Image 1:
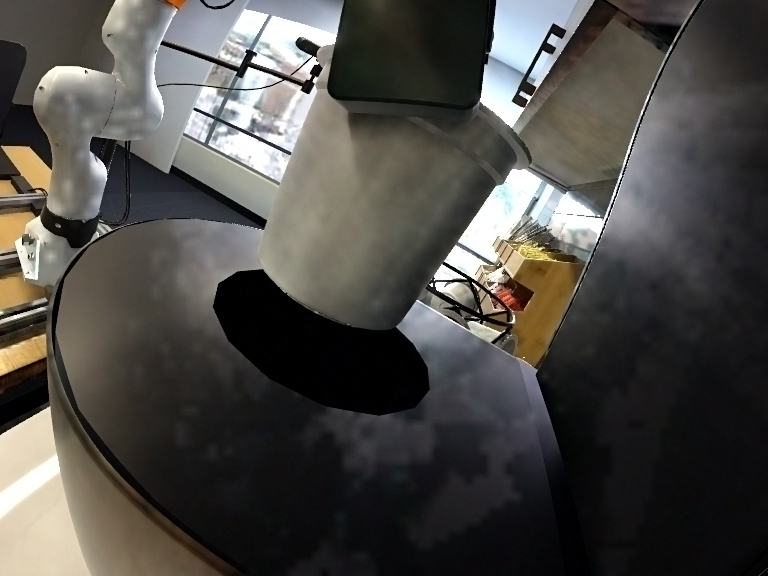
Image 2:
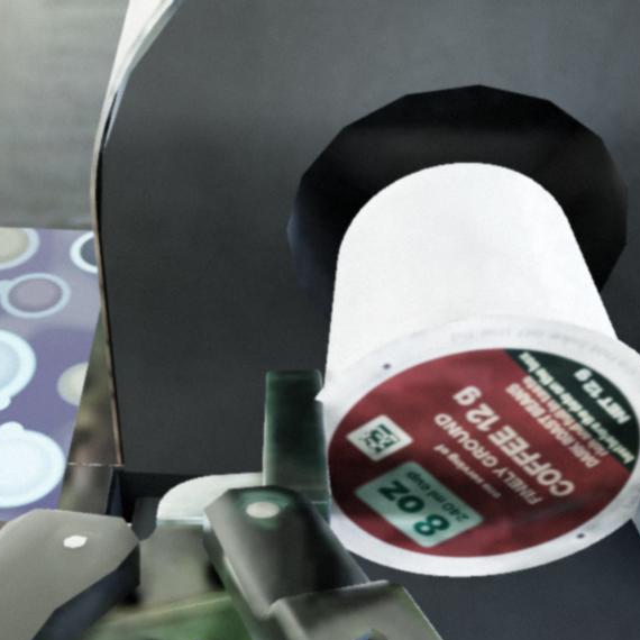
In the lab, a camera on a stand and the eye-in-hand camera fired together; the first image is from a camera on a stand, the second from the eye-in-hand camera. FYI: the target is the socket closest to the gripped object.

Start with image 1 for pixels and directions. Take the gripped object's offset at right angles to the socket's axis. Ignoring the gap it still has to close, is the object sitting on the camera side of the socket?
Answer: Yes
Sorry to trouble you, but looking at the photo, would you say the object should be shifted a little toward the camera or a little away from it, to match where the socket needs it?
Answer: away
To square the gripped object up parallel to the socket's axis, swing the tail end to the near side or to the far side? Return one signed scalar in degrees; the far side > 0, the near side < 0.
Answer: -1
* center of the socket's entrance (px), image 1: (326,329)
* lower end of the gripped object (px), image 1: (327,288)
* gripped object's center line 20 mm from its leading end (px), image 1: (368,209)
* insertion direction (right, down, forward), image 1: [-0.47, 0.84, 0.29]
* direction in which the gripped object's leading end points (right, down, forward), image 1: [-0.47, 0.84, 0.26]
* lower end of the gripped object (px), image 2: (452,252)
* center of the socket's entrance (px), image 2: (455,235)
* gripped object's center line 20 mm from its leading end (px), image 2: (463,337)
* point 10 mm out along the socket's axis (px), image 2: (459,273)
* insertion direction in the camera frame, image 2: [0.05, -0.72, 0.69]
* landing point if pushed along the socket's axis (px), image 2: (448,215)
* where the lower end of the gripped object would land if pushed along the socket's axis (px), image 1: (310,323)
